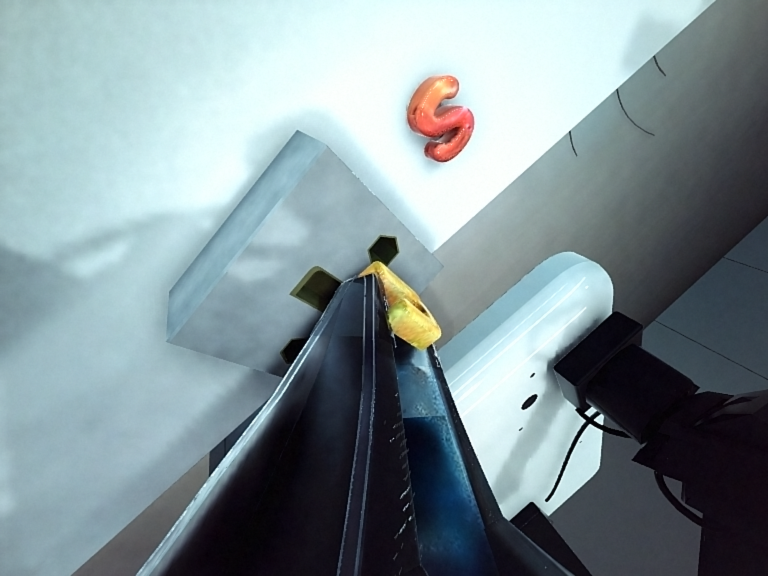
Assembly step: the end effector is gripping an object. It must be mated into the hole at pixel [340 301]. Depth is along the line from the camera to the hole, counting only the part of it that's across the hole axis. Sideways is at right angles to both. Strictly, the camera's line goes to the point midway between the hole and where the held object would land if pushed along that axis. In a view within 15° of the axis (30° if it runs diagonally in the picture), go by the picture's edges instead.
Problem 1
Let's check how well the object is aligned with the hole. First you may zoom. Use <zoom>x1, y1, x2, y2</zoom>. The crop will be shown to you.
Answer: <zoom>290, 170, 520, 400</zoom>
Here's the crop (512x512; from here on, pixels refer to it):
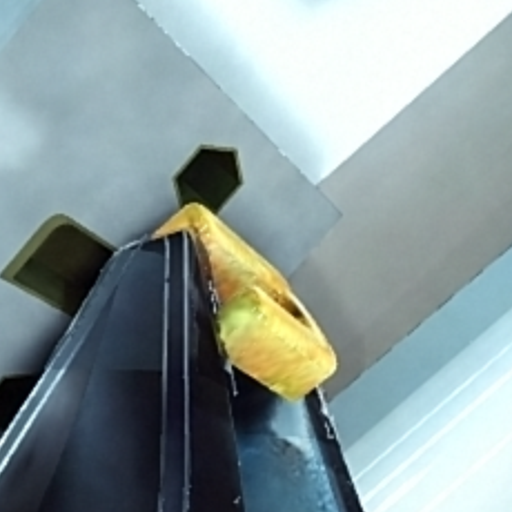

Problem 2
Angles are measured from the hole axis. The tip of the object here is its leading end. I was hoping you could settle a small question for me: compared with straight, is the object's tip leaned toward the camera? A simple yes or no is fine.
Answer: Yes

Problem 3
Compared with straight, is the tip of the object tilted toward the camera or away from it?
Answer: The tip is tilted 7° toward the camera.

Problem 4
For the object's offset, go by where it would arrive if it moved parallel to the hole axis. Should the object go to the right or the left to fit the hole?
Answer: It should go to the left.

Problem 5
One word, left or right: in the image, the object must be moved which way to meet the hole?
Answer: left

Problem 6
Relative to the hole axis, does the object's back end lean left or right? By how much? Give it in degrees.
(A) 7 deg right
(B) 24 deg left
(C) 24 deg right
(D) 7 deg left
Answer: D

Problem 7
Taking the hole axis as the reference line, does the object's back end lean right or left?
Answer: left

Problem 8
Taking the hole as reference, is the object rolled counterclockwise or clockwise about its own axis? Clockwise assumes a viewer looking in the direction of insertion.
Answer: clockwise

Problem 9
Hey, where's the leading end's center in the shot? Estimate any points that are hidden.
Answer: [218, 251]

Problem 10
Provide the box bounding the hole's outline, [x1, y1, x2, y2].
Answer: [10, 218, 196, 355]

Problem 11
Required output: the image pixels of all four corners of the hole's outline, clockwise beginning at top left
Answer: [62, 218], [196, 305], [152, 355], [10, 279]

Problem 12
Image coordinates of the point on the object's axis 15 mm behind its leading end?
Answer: [271, 331]

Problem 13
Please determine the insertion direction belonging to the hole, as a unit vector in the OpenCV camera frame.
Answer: [-0.46, -0.50, 0.73]

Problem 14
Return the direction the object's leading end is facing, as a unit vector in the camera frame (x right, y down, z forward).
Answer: [-0.41, -0.64, 0.65]

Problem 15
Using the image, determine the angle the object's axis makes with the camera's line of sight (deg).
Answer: 49

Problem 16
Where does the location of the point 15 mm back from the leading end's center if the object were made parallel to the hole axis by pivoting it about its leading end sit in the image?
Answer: [279, 313]

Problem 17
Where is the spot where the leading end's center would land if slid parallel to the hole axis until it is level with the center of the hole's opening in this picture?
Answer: [195, 228]
